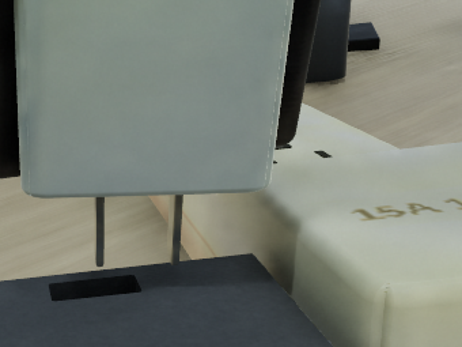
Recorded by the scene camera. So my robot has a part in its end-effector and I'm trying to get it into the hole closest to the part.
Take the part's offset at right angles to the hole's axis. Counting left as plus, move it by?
7 mm
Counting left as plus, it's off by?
-7 mm
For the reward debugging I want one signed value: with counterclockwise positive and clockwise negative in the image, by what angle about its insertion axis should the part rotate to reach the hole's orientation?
6°
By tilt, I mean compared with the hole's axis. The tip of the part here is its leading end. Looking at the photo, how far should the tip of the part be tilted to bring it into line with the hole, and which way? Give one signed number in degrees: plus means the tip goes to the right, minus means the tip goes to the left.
3°
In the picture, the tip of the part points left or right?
left
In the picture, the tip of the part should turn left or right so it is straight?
right
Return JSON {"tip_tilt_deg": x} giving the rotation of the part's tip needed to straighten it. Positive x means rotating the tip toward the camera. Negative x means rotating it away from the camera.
{"tip_tilt_deg": 4}
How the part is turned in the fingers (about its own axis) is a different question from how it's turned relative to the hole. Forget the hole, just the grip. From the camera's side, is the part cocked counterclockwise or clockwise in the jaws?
clockwise
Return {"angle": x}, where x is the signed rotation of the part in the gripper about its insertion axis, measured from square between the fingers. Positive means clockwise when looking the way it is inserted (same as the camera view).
{"angle": 12}
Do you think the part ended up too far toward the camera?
No
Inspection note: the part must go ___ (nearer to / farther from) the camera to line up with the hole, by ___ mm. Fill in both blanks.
Nearer to, 4 mm
